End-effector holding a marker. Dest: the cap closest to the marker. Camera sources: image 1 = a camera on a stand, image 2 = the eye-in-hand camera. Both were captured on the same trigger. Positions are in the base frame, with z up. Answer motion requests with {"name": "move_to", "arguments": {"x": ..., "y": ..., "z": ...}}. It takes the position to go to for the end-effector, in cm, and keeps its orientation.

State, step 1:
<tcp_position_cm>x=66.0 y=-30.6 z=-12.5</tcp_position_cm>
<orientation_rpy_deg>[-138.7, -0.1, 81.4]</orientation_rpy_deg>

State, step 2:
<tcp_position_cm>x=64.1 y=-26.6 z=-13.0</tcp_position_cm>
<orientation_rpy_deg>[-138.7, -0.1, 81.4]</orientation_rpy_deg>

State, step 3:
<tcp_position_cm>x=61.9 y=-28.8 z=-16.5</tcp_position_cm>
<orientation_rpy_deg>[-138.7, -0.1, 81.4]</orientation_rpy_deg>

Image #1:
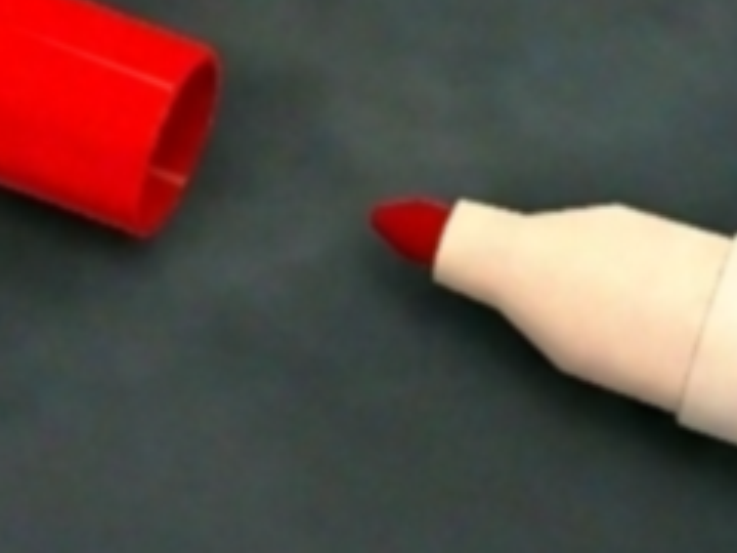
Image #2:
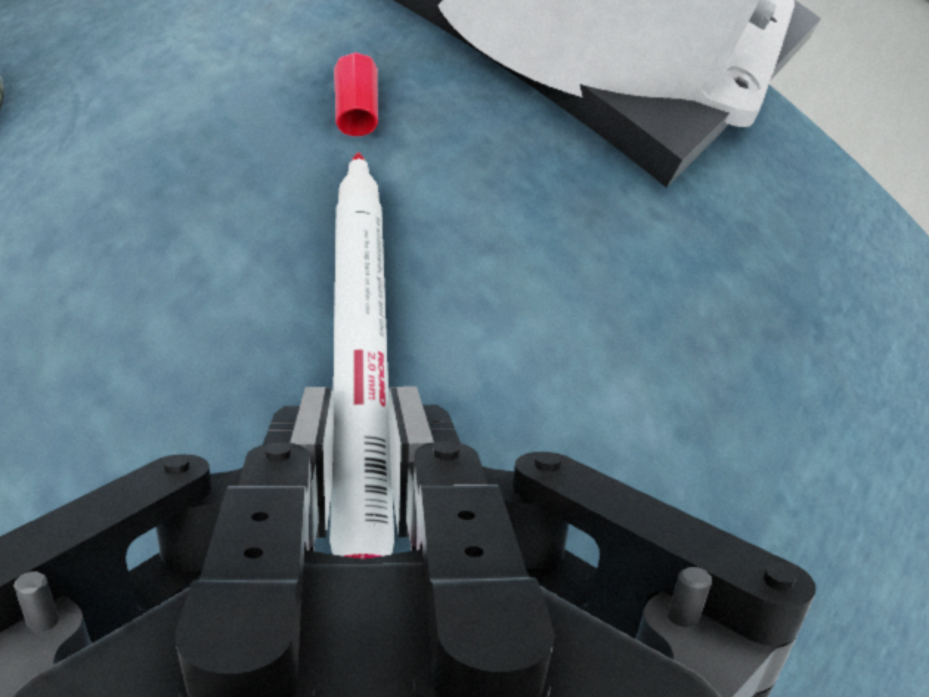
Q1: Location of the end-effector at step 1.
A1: x=66.0 y=-30.6 z=-12.5
